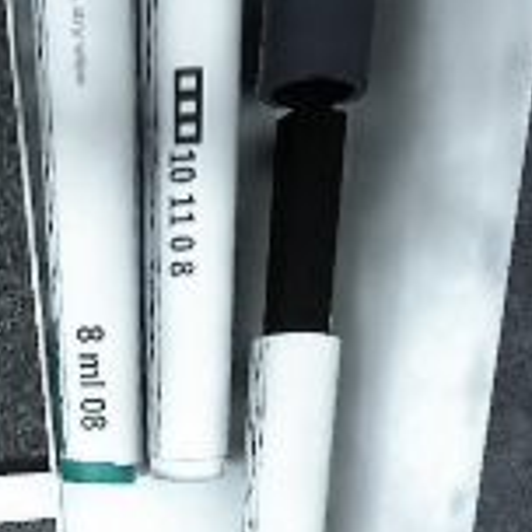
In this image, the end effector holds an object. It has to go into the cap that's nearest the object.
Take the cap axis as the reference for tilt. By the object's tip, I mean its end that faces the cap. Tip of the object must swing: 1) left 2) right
2
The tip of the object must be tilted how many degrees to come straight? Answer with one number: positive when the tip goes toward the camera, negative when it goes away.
+8°
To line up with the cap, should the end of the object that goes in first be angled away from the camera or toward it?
toward
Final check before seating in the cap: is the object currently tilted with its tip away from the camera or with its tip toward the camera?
It is tilted with its tip 8° away from the camera.
